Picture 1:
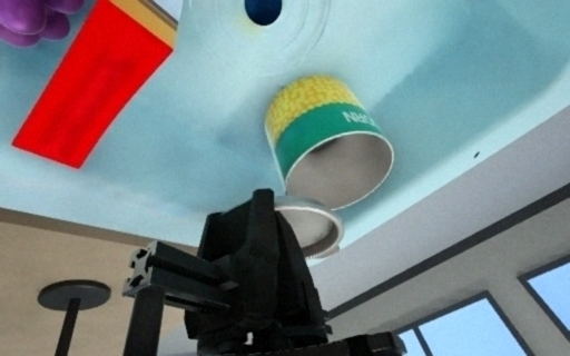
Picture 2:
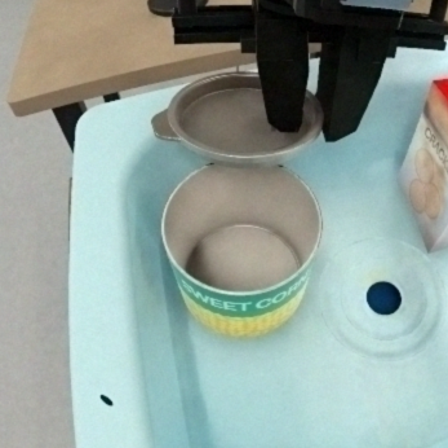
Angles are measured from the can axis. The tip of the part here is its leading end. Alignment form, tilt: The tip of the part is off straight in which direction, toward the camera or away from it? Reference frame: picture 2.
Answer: The tip is off straight by 9° toward the camera.
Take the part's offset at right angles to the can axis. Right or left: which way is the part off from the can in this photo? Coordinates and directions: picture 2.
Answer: It's off to the right.
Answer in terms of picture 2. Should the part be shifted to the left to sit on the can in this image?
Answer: Yes
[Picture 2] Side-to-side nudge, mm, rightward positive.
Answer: -3 mm
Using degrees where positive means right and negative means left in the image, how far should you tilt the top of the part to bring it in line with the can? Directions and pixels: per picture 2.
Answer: -3°
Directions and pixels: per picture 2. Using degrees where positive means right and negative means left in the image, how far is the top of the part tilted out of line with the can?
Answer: 3°
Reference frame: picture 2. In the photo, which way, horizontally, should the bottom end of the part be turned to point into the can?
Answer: Right
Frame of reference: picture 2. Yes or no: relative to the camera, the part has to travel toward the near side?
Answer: Yes
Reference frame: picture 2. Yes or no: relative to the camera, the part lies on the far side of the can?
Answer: Yes
